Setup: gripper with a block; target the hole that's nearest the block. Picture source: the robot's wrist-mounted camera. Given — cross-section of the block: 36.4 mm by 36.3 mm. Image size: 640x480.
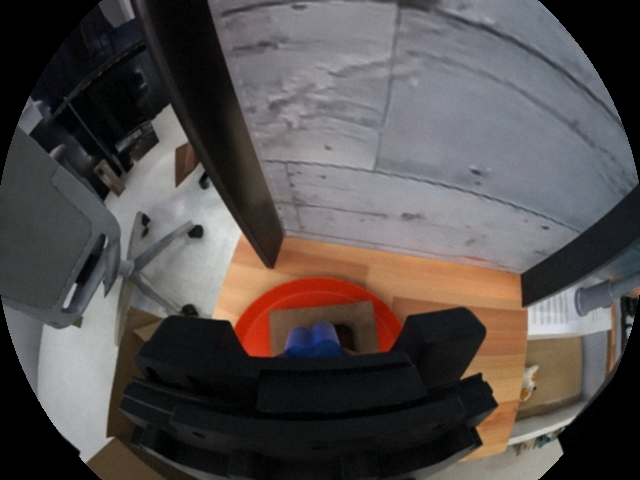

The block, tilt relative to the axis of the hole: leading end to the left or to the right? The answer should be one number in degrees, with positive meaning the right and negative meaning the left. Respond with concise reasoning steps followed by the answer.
Leading end at (314, 345)
20 mm back along its center line: (314, 356)
If it were straight, that would be at (311, 345)
The difference has a component of 3.1 px to the right
At about 1.46 px/mm, that's 3.1 / 1.46 = 2.1 mm
Its tail end leans asin(2.1 / 20) = 6° that way, so its leading end points to the left
Final answer: -6
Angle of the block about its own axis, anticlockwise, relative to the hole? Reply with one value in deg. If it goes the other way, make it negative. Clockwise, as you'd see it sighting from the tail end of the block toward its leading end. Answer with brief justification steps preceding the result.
Across its leading end, its midline runs from (291, 349) to (337, 340)
Matched to the hole, that would run from (291, 347) to (337, 342)
So it's rolled about 7° anticlockwise
Final answer: 7
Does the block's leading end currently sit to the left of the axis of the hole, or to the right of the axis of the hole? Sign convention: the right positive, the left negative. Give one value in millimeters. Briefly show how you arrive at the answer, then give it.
Leading end at (314, 345), hole at (334, 345)
Gap along the axis ≈ 19.5 mm
Pushed straight in, it lands at (316, 345)
Its miss has a component of 17.6 px to the left
Scale that way ≈ 1.18 px/mm
Offset = 17.6 / 1.18 = 14.9 mm
Final answer: -14.9
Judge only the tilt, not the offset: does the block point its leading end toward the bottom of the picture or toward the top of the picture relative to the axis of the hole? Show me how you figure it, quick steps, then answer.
Leading end at (314, 345)
20 mm back along its center line: (314, 356)
If it were straight, that would be at (311, 345)
The difference has a component of 10.4 px toward the bottom of the picture
At about 1.4 px/mm, that's 10.4 / 1.4 = 7.4 mm
Its tail end leans asin(7.4 / 20) = 22° that way, so its leading end points toward the top of the picture
Final answer: Up
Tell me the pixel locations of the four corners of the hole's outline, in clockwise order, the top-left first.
(310, 326), (353, 322), (358, 363), (314, 368)
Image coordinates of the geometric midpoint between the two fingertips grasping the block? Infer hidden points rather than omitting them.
(315, 354)
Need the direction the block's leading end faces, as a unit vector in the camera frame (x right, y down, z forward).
[-0.04, 0.08, 1.00]
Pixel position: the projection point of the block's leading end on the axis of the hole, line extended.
(333, 346)
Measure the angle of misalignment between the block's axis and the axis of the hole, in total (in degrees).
23 degrees
